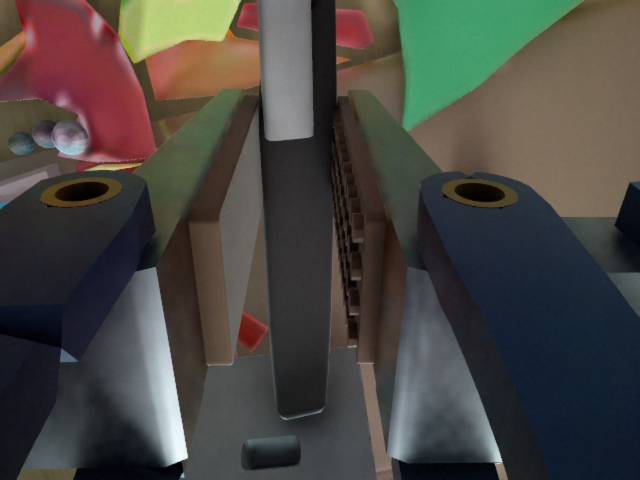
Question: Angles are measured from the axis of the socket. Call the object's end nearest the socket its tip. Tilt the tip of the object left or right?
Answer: Right
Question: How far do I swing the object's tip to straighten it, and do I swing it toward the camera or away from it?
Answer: 2°, toward the camera
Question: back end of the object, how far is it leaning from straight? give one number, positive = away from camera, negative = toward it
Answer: -2°
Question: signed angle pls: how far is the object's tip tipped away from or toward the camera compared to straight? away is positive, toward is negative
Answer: +2°
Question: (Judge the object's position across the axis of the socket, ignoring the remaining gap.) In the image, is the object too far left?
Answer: No
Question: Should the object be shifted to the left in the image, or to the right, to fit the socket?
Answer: It should be shifted to the left.
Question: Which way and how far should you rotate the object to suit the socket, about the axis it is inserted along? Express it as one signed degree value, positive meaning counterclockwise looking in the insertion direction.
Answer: -10°
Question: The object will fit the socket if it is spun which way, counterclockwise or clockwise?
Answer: clockwise
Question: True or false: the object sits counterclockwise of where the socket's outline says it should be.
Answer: True.
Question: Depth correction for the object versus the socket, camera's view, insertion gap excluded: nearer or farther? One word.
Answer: nearer
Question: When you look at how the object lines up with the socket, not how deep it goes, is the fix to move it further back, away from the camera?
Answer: No
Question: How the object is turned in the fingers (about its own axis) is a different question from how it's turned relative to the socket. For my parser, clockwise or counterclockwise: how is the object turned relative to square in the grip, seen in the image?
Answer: counterclockwise
